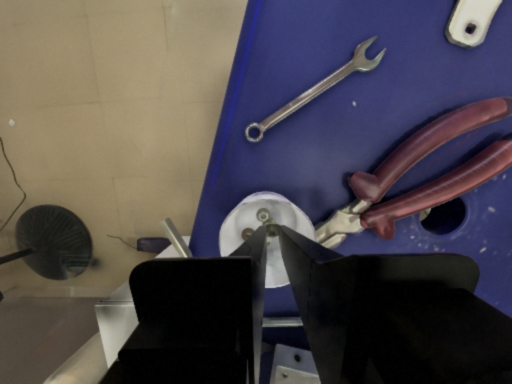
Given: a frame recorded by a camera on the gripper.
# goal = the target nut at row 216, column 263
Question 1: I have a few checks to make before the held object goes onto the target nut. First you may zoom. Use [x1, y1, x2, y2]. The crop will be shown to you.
[210, 170, 310, 270]
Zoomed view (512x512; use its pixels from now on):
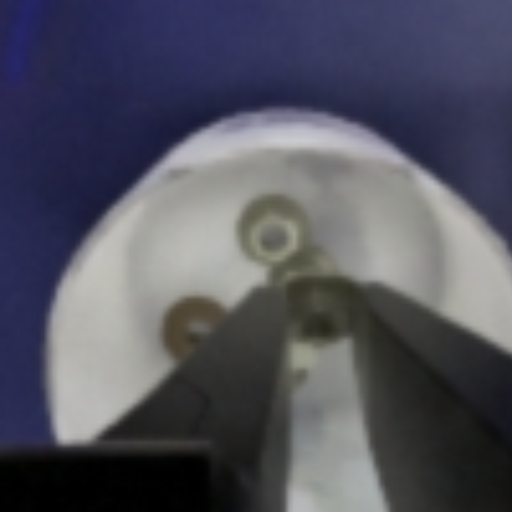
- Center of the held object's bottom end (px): [315, 296]
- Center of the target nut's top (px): [273, 238]
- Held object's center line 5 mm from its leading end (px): [319, 328]
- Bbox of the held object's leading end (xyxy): [267, 269, 364, 321]
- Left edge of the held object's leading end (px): [267, 299]
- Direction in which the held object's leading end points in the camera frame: [-0.01, -0.71, 0.70]
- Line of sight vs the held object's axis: 59 degrees

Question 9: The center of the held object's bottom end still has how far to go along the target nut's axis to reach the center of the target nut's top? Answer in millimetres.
Can't tell exactly from this far: roughly 20 to 35 mm. A closer look would settle it.
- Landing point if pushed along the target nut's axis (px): [305, 233]
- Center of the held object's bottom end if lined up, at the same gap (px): [275, 303]

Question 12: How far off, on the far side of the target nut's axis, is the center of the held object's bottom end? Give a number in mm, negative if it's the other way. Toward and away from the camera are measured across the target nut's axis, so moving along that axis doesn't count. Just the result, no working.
-1

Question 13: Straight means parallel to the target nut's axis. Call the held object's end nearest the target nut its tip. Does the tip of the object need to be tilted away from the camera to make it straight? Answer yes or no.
yes

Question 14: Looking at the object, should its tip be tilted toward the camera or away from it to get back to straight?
away
